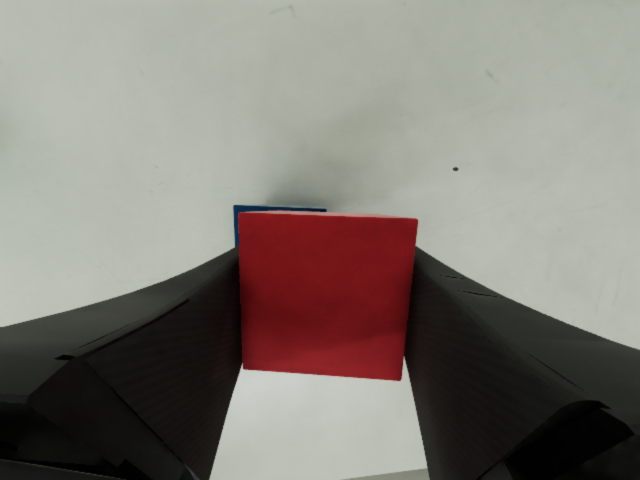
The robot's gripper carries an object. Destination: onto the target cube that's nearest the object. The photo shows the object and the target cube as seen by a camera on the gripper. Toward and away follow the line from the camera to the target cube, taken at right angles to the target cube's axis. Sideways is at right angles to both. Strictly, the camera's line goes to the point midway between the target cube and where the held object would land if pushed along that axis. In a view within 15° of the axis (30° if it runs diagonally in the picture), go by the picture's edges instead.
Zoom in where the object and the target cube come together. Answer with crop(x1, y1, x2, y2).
crop(110, 50, 480, 420)
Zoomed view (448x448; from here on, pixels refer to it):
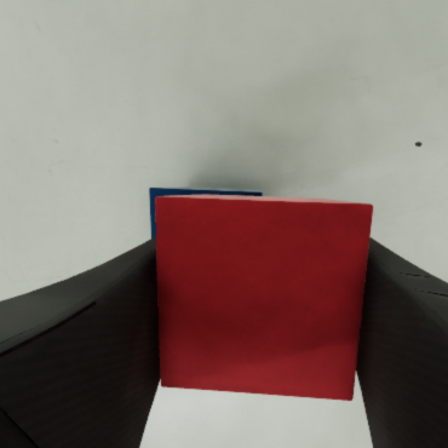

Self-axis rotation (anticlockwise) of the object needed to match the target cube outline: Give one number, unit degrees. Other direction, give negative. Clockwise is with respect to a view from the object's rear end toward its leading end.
-0.3

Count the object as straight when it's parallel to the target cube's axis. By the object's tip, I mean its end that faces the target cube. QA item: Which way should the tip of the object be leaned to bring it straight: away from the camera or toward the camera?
The tip should be leaned 2.0° toward the camera.

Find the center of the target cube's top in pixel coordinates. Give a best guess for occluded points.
(204, 245)

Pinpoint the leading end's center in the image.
(261, 253)

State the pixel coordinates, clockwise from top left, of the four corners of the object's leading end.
(206, 194), (323, 198), (315, 309), (205, 303)

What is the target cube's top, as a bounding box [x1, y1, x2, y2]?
[147, 187, 263, 301]

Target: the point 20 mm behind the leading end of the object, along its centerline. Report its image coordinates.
(260, 266)

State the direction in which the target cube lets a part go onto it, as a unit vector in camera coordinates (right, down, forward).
[0.06, -0.18, 0.98]

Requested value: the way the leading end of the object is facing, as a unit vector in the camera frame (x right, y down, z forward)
[0.05, -0.15, 0.99]

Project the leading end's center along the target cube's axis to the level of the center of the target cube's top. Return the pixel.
(262, 252)

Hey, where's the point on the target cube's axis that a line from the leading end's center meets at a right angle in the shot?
(203, 246)
